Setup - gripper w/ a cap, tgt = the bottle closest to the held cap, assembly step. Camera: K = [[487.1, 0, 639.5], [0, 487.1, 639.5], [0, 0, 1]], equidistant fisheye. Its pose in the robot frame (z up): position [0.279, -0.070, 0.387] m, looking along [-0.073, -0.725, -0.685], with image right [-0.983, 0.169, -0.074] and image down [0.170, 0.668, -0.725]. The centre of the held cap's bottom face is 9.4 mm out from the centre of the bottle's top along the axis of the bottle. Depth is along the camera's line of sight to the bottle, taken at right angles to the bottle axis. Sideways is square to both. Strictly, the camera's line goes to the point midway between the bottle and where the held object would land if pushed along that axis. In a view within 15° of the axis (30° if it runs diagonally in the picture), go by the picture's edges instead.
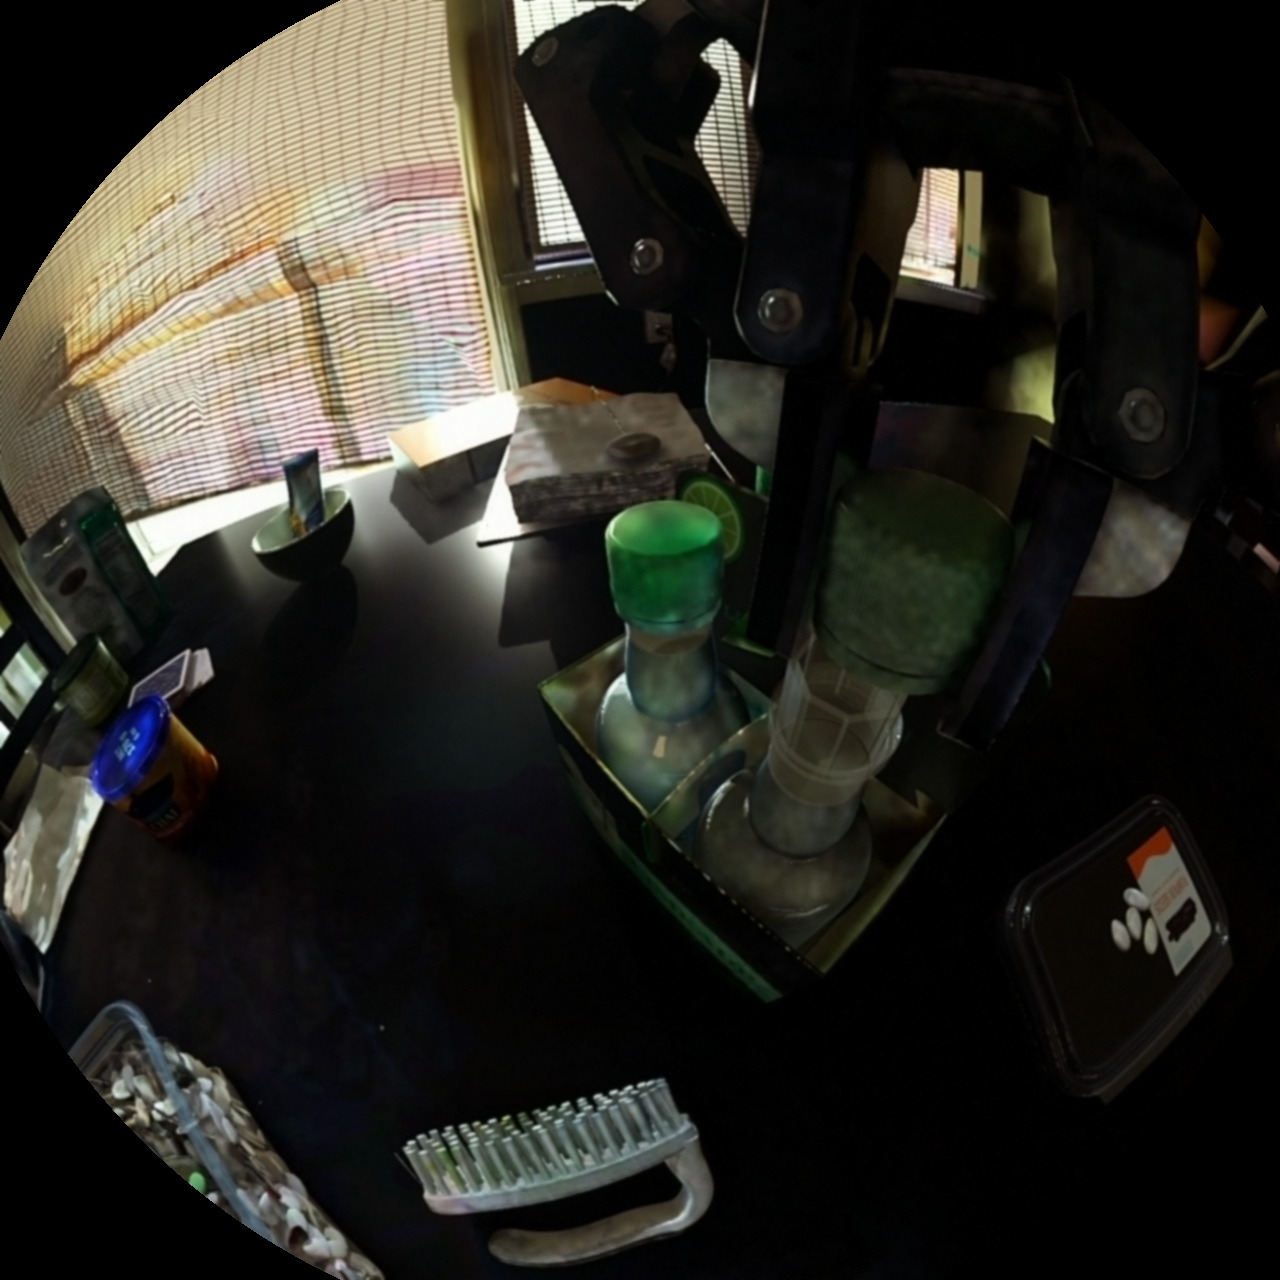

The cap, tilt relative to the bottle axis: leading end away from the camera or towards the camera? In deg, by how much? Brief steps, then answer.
If it were straight, the cap would be seen about 52° from end-on
It's seen about 52° from end-on
Its upper end leans 52 - 52 = 0°
So: 0°
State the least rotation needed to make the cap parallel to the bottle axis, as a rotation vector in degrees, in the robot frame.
[0, 0, 0]
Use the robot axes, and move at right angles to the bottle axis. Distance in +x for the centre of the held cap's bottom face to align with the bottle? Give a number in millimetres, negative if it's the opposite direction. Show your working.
Move right ≈ -3.9 mm, along [-0.73, 0.68, 0.00]
Move away from the camera ≈ -1.4 mm, along [-0.68, -0.73, 0.00]
x: -3.9 × -0.73 + -1.4 × -0.68 = 3.8 mm
So: 3.8
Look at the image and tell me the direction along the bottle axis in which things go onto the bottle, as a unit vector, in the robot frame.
[0.00, 0.00, -1.00]
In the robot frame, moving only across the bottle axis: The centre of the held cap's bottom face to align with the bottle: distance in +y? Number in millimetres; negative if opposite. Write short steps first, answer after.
Move right ≈ -3.9 mm, along [-0.73, 0.68, 0.00]
Move away from the camera ≈ -1.4 mm, along [-0.68, -0.73, 0.00]
y: -3.9 × 0.68 + -1.4 × -0.73 = -1.6 mm
So: -1.6
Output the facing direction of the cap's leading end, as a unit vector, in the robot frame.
[0.00, -0.01, -1.00]
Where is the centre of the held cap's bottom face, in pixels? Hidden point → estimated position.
(893, 629)
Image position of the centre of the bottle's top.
(852, 671)
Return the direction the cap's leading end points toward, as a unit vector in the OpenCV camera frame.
[0.08, 0.72, 0.69]
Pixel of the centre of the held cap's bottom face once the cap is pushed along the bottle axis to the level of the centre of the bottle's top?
(877, 673)
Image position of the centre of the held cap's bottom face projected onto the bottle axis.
(866, 626)
